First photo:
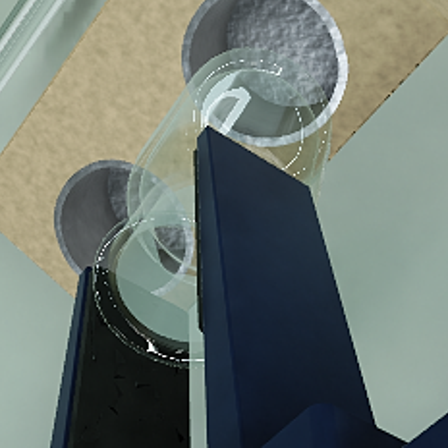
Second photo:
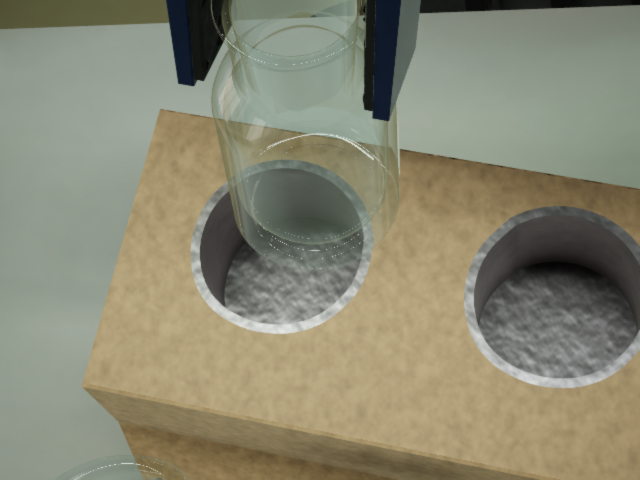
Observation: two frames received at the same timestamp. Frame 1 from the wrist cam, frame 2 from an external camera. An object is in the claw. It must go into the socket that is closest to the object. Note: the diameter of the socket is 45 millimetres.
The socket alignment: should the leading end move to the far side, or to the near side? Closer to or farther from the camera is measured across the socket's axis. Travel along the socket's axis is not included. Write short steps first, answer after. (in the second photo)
The second photo: leading end at (315, 200), socket at (280, 245)
The first photo: leading end at (255, 120), socket at (261, 63)
Let g be the gap along the axis, d the offset away from the second photo's camera, and s the offset to the right in the second photo
s ≈ 13.2 mm
In the second photo it looks 7.4 mm out along the axis: 0.36 g + 0.93 d - 0.04 s = 7.4
In the first photo it looks 11.1 mm out along the axis: 0.33 g - 0.67 d + 0.67 s = 11.1
Solving: g = 13.5 mm, d = 3.3 mm
So: Near side
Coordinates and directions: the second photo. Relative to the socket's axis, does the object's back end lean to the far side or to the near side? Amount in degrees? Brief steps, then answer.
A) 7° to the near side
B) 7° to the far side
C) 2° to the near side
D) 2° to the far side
If it were straight, the object would be seen about 22° from end-on
It's seen about 29° from end-on
Its back end leans 29 - 22 = 7° to the far side, so its leading end points to the near side
So: B
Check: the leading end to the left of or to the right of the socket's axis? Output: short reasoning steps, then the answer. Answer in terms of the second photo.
Leading end at (315, 200), socket at (280, 245)
Gap along the axis ≈ 13.6 mm
Pushed straight in, it lands at (321, 218)
Its miss has a component of 48.6 px right
Scale that way ≈ 3.68 px/mm
Offset = 48.6 / 3.68 = 13.2 mm
So: Right
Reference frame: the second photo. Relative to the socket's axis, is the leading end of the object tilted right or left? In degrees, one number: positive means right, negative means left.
-6
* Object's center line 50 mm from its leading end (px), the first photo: (218, 201)
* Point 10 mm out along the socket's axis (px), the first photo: (252, 70)
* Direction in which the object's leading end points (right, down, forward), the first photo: [0.22, -0.43, 0.88]
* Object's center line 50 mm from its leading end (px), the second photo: (303, 97)
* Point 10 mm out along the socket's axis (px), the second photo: (275, 233)
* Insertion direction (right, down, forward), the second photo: [0.12, 0.34, 0.93]
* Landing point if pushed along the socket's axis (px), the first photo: (267, 108)
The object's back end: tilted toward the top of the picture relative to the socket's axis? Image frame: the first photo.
No
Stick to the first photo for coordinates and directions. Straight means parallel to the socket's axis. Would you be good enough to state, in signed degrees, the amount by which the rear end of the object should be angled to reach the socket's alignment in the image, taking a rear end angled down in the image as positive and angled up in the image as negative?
-7°
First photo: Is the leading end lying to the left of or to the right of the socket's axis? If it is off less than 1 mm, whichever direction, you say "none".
Right
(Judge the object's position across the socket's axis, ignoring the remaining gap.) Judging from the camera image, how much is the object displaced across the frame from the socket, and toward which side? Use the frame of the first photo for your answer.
2.1 mm toward the right
